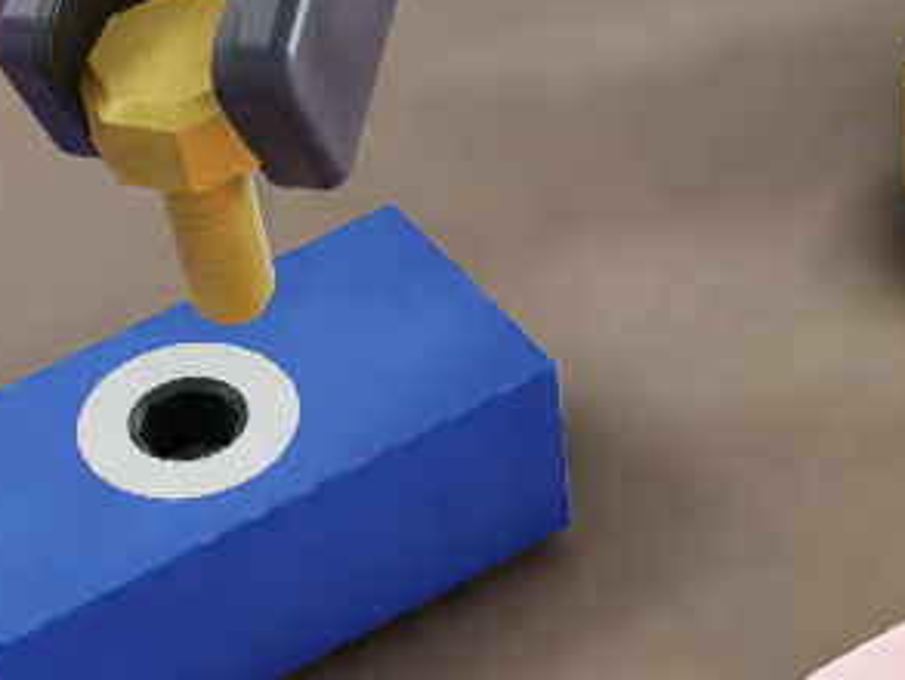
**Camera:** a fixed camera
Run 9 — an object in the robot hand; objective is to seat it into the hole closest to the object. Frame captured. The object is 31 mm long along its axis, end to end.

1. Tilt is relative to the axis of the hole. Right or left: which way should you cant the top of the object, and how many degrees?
Right, 3 degrees

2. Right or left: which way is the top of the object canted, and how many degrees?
Left, 3 degrees

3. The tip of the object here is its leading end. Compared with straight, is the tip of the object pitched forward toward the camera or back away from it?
The tip is pitched back away from the camera.

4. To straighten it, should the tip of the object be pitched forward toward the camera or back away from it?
The tip should be pitched forward toward the camera.

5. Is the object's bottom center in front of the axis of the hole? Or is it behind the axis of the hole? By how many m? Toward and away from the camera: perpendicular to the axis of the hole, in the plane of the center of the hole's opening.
In front, 0.0066 m

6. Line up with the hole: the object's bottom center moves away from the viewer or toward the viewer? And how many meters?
Away, 0.0066 m
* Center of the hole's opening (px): (188, 419)
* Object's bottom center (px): (234, 301)
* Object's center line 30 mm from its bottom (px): (172, 54)
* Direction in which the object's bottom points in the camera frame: [0.13, 0.68, 0.72]
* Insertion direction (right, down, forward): [0.08, 0.74, 0.67]
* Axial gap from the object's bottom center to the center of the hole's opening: 0.0194 m
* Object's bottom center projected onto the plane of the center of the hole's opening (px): (260, 456)
